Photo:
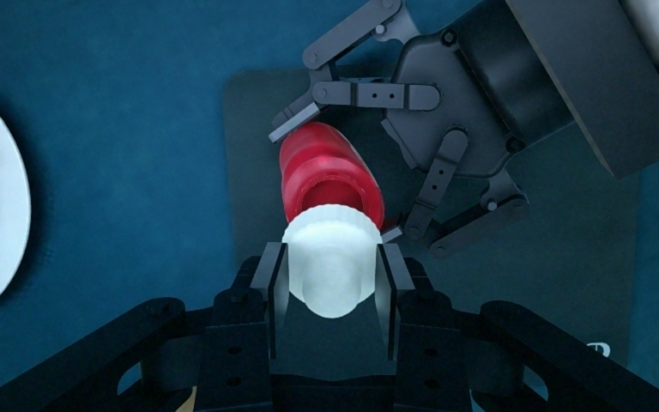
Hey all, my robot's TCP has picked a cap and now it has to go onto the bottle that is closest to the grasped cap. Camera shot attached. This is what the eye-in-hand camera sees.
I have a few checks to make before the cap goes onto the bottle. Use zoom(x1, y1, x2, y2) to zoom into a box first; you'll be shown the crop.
zoom(260, 120, 470, 330)
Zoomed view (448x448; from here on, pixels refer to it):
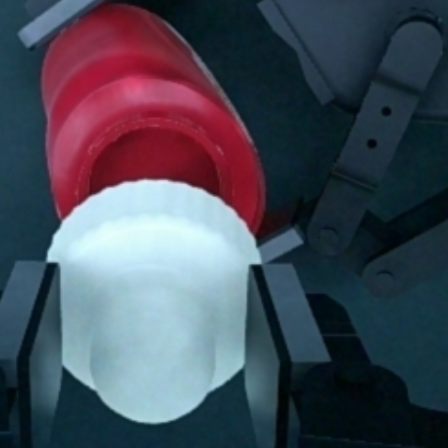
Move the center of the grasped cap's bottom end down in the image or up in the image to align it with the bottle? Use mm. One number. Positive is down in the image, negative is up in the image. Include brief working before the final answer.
Leading end at (153,275), bottle at (154,195)
Gap along the axis ≈ 12.2 mm
Pushed straight on, it lands at (153,259)
Its miss has a component of 63.5 px down in the image
Scale that way ≈ 5.15 px/mm
Offset = 63.5 / 5.15 = 12.3 mm
So: -12.3
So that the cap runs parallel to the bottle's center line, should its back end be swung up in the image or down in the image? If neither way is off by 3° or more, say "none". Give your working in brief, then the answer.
Leading end at (153,275)
30 mm back along its center line: (152,380)
If it were straight, that would be at (153,327)
The difference has a component of 56.3 px down in the image
At about 6.41 px/mm, that's 56.3 / 6.41 = 8.8 mm
Its back end leans asin(8.8 / 30) = 17° that way, so its leading end points up in the image
So: Up
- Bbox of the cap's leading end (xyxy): [46, 178, 261, 363]
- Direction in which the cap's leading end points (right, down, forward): [0.01, -0.44, 0.90]
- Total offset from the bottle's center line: 12.3 mm
